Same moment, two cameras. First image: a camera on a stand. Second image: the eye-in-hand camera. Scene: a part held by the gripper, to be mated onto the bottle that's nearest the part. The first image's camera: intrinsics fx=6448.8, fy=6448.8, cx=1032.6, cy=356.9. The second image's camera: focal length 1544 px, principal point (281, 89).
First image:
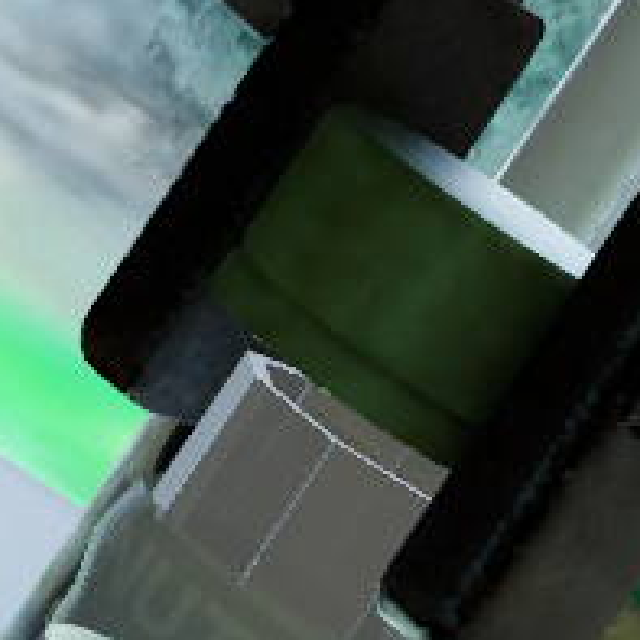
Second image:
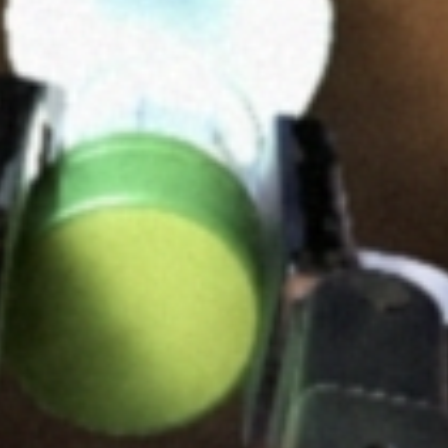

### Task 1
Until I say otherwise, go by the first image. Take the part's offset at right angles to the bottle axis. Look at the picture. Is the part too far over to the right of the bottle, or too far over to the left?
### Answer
left
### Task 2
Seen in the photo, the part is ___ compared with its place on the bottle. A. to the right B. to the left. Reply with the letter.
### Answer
B
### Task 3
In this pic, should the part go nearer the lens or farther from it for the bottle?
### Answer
Farther
